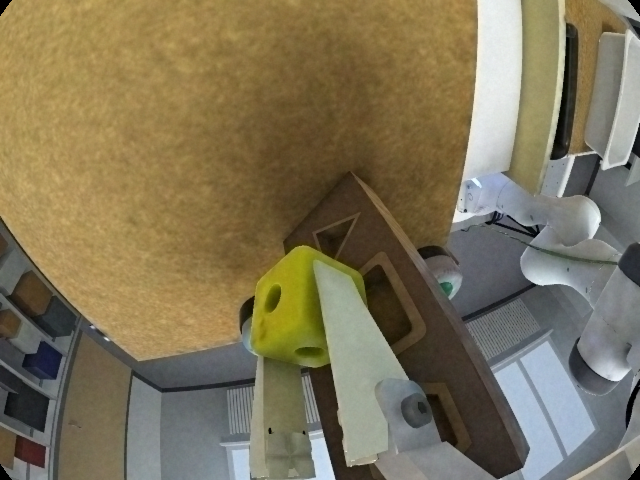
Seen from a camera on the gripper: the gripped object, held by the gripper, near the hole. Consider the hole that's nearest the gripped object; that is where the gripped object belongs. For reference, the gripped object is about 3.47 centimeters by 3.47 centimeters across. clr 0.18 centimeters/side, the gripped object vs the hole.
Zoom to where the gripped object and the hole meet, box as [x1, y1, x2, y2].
[200, 230, 410, 440]
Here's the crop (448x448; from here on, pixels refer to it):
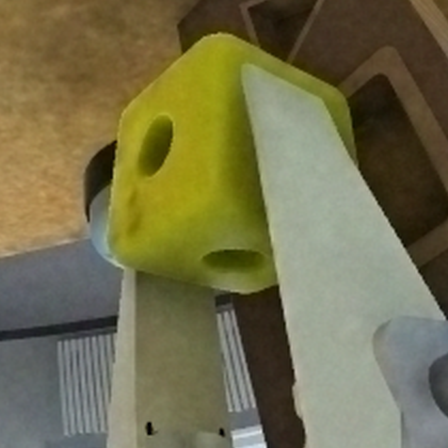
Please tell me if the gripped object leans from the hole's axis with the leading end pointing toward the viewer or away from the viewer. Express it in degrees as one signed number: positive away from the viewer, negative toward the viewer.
-5
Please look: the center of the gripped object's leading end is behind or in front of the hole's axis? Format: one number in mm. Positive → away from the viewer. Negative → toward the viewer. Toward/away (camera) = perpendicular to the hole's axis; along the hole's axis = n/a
4
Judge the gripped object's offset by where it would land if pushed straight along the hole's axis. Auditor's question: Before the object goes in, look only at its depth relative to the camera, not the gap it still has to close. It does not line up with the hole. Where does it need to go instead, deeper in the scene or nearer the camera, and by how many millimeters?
Nearer the camera, 4 mm
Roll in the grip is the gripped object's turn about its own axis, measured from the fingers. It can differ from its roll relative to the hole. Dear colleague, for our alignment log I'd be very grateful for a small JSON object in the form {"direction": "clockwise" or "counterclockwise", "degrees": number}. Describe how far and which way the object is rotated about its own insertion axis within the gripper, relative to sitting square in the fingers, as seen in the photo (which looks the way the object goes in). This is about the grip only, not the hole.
{"direction": "clockwise", "degrees": 11}
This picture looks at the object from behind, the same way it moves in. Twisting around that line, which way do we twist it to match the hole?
Counterclockwise.
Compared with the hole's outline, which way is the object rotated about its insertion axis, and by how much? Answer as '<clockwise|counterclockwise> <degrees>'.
clockwise 12
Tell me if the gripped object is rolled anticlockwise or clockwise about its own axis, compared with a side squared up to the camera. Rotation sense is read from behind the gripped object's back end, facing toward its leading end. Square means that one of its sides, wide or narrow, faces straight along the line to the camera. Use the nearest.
Anticlockwise
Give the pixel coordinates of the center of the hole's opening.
(347, 187)
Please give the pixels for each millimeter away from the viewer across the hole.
3.6
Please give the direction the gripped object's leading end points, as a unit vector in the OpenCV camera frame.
[0.77, 0.42, 0.48]
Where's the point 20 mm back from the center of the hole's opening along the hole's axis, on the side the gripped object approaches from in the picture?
(281, 164)
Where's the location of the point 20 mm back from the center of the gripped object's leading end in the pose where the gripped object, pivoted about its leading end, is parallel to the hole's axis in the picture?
(226, 173)
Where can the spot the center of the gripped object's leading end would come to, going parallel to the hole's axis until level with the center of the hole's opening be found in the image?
(326, 206)
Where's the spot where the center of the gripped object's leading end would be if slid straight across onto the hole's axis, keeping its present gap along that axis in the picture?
(322, 178)
